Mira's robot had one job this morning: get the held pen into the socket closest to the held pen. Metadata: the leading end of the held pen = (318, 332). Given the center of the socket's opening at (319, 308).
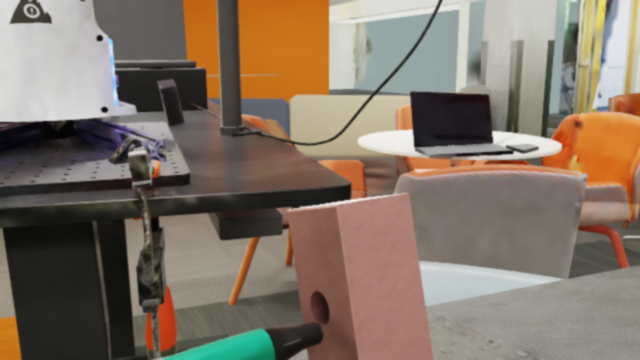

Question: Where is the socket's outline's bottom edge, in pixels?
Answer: (324, 325)
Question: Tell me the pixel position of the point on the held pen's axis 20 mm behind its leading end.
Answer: (257, 351)
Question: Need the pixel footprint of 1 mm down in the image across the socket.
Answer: 3.3
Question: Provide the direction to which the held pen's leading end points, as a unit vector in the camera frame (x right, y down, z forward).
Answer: [0.83, -0.13, 0.54]
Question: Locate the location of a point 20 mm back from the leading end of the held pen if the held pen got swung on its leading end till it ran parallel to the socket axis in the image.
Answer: (256, 350)
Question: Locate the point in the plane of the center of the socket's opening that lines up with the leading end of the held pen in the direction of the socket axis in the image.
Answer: (333, 327)
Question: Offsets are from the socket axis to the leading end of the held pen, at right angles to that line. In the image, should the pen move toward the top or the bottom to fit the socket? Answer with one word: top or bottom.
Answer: top
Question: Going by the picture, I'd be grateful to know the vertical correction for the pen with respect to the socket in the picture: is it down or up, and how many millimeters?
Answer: Up, 6 mm
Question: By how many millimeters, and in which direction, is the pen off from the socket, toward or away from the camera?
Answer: 5 mm toward the camera
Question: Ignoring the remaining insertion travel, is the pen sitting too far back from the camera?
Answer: No.
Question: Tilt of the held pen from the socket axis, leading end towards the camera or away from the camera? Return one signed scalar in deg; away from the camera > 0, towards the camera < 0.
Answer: 0
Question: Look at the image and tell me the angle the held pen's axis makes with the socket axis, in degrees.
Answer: 1 deg
